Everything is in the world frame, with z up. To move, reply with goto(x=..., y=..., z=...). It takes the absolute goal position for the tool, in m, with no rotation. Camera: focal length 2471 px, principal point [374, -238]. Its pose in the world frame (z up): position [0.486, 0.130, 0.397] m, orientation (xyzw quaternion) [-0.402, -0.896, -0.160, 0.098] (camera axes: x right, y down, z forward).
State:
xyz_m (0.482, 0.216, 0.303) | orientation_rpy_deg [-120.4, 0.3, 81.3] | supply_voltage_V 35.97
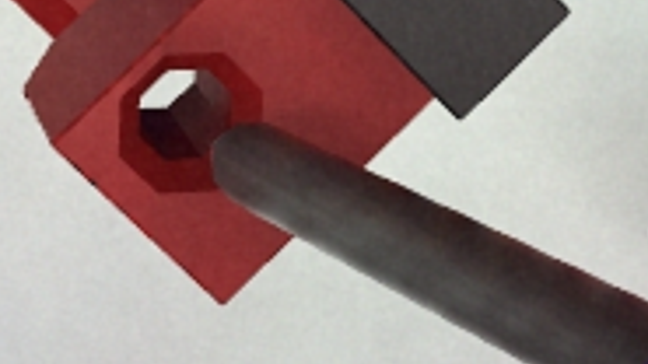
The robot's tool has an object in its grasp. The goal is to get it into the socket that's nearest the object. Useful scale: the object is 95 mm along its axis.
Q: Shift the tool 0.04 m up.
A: goto(x=0.482, y=0.216, z=0.343)
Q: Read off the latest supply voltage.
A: 35.97 V
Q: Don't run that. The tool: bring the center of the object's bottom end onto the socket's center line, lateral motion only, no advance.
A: goto(x=0.482, y=0.213, z=0.303)
